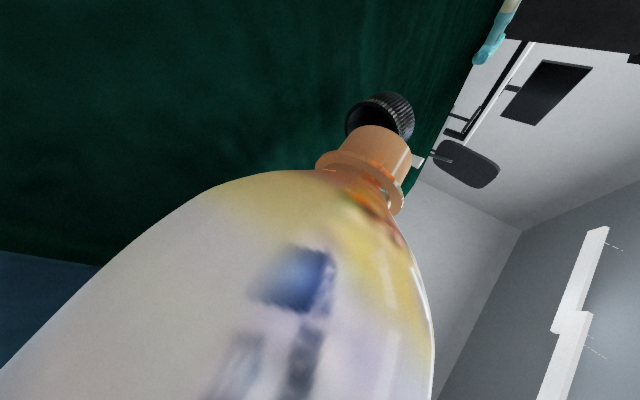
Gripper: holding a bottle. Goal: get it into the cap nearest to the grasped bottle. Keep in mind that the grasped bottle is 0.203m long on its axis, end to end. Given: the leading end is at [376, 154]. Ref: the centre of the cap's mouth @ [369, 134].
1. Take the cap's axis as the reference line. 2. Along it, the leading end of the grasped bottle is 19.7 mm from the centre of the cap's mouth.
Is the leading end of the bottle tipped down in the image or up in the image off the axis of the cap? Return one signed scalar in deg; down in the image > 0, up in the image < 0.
-13.2

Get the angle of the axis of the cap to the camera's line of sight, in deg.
41.3°

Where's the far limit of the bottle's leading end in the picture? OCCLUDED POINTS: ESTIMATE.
[358, 167]

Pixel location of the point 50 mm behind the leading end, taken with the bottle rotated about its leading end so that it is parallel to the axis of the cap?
[266, 251]

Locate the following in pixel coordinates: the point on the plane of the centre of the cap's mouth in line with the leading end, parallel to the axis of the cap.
[402, 131]

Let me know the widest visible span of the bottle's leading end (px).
69 px

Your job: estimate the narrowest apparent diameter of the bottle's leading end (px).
49 px

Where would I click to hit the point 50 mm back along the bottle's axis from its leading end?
[297, 279]

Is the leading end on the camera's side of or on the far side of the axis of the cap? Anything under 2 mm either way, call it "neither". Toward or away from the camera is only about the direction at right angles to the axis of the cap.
Camera's side

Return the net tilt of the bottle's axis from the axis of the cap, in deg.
13.5°
